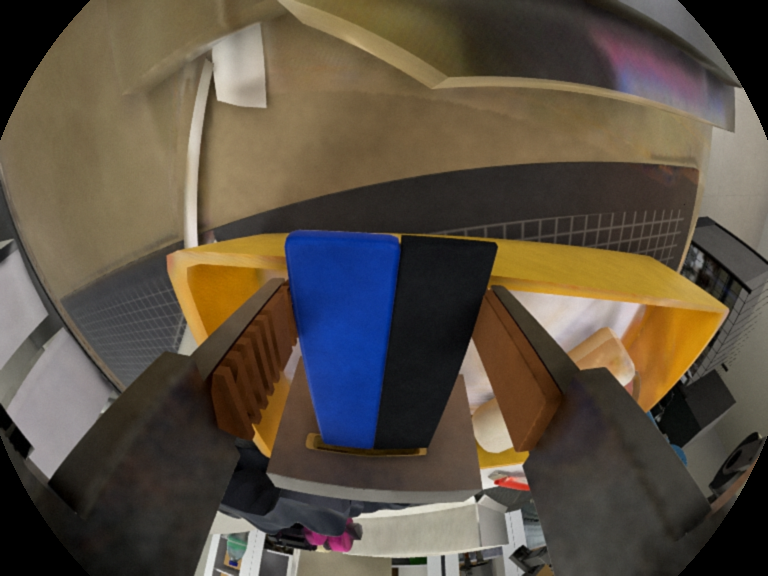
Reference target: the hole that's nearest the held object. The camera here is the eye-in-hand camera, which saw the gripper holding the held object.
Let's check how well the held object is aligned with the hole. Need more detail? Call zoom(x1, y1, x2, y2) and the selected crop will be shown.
zoom(250, 160, 570, 480)
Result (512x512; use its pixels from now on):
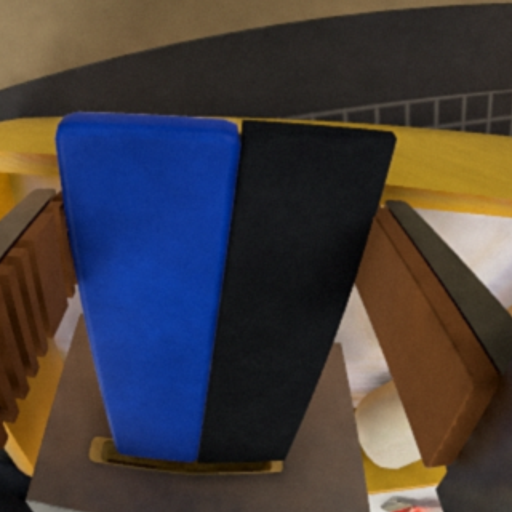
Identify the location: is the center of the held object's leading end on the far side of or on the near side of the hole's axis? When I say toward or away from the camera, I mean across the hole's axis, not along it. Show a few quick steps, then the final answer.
Leading end at [202, 456], hole at [187, 461]
Gap along the axis ≈ 4.4 mm
Pushed straight in, it lands at [200, 461]
Its miss has a component of 3.4 px to the far side
Scale that way ≈ 3.03 px/mm
Offset = 3.4 / 3.03 = 1.1 mm
=> Far side
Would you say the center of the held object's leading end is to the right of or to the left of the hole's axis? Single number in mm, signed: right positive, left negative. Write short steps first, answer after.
Leading end at [202, 456], hole at [187, 461]
Gap along the axis ≈ 4.4 mm
Pushed straight in, it lands at [200, 461]
Its miss has a component of 13.1 px right
Scale that way ≈ 3.47 px/mm
Offset = 13.1 / 3.47 = 3.8 mm
=> 3.8
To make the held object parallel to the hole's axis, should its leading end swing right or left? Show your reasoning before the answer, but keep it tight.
Leading end at [202, 456]
50 mm back along its center line: [216, 354]
If it were straight, that would be at [234, 356]
The difference has a component of 17.7 px left
At about 5.09 px/mm, that's 17.7 / 5.09 = 3.5 mm
Its back end leans asin(3.5 / 50) = 4° that way, so its leading end points right
=> Left
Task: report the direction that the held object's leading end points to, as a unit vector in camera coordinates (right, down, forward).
[-0.07, 0.82, 0.57]
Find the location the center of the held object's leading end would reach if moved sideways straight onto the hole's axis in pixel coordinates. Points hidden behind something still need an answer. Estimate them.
[188, 455]
